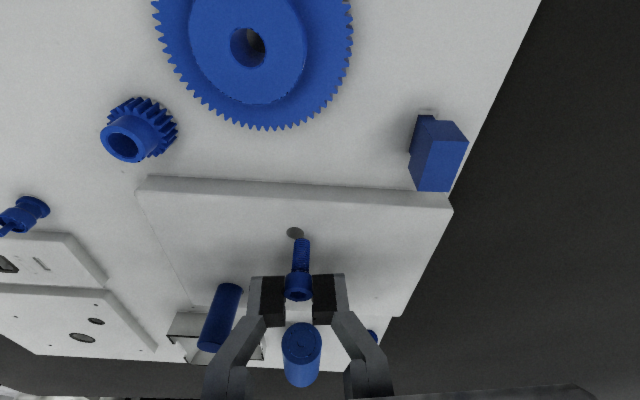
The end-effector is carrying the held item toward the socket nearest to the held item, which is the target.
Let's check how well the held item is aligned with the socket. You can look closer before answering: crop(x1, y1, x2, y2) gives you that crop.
crop(260, 210, 360, 310)
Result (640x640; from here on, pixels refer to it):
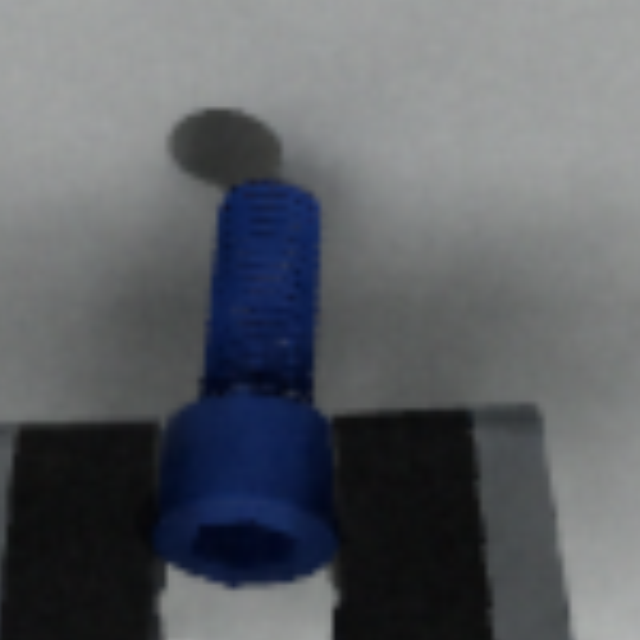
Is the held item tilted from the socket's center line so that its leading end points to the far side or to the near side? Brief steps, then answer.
If it were straight, the held item would be seen about 50° from end-on
It's seen about 53° from end-on
Its rear end leans 53 - 50 = 3° to the far side, so its leading end points to the near side
Answer: near side
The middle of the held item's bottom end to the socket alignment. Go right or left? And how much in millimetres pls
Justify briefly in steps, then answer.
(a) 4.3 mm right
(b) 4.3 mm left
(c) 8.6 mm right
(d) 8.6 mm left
Leading end at (270, 207), socket at (224, 149)
Gap along the axis ≈ 3.5 mm
Pushed straight in, it lands at (274, 175)
Its miss has a component of 52.6 px right
Scale that way ≈ 12.32 px/mm
Offset = 52.6 / 12.32 = 4.3 mm
Answer: b
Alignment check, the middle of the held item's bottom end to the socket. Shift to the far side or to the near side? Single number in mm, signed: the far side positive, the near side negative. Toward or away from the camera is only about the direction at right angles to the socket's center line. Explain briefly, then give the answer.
Leading end at (270, 207), socket at (224, 149)
Gap along the axis ≈ 3.5 mm
Pushed straight in, it lands at (274, 175)
Its miss has a component of 19.7 px to the far side
Scale that way ≈ 8.27 px/mm
Offset = 19.7 / 8.27 = 2.4 mm
Answer: -2.4
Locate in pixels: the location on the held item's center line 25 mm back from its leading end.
(247, 498)
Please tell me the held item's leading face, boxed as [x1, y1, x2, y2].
[218, 175, 322, 238]
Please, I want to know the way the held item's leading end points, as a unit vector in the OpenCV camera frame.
[0.01, -0.70, 0.72]
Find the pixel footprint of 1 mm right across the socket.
12.4
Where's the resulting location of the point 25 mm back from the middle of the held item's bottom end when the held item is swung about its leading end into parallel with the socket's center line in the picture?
(238, 485)
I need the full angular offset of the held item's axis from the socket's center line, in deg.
4°
